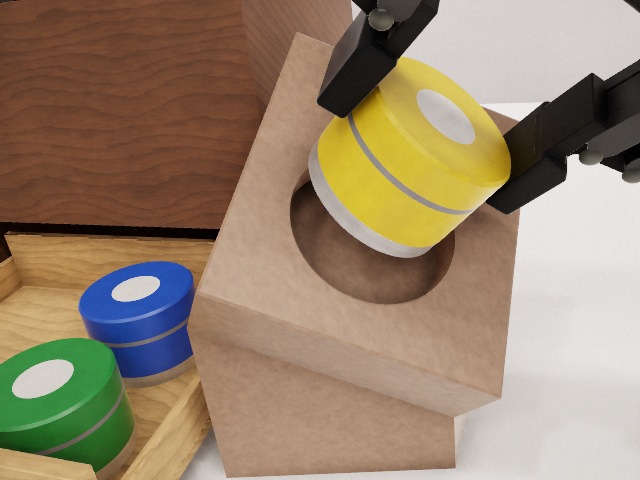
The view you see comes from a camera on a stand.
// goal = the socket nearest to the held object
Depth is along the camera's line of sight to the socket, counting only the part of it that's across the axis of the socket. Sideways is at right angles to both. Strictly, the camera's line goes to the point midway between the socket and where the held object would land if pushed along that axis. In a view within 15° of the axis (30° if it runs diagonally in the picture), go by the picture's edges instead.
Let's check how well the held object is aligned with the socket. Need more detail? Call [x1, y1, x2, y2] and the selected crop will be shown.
[110, 50, 480, 420]
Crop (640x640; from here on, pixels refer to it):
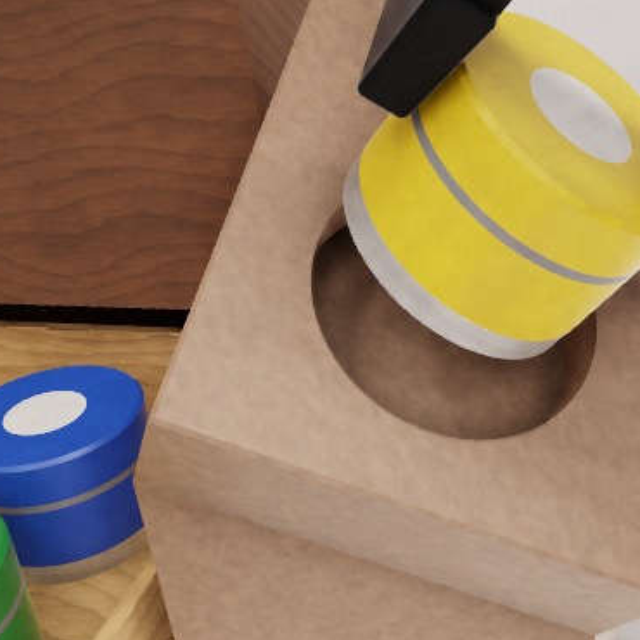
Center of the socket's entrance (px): [458, 297]
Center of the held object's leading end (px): [457, 249]
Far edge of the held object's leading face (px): [493, 192]
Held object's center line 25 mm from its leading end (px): [571, 125]
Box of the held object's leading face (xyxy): [343, 149, 563, 360]
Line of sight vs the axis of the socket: 35 degrees
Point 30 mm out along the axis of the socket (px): [542, 184]
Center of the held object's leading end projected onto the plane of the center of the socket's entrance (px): [441, 272]
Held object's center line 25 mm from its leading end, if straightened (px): [527, 146]
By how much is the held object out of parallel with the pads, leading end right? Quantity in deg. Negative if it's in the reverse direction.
0
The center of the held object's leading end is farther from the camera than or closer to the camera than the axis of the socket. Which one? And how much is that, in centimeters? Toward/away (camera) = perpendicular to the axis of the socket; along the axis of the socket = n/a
Farther, 0.2 cm
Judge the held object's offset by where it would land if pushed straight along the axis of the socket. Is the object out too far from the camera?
Yes
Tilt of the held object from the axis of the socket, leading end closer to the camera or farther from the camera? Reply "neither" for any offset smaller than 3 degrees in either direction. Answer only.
Closer
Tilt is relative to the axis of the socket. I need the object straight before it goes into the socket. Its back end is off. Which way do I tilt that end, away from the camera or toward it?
Toward the camera.
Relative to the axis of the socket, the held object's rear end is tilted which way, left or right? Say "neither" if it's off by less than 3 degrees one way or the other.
Right
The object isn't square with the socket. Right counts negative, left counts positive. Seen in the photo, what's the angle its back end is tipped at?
-7°
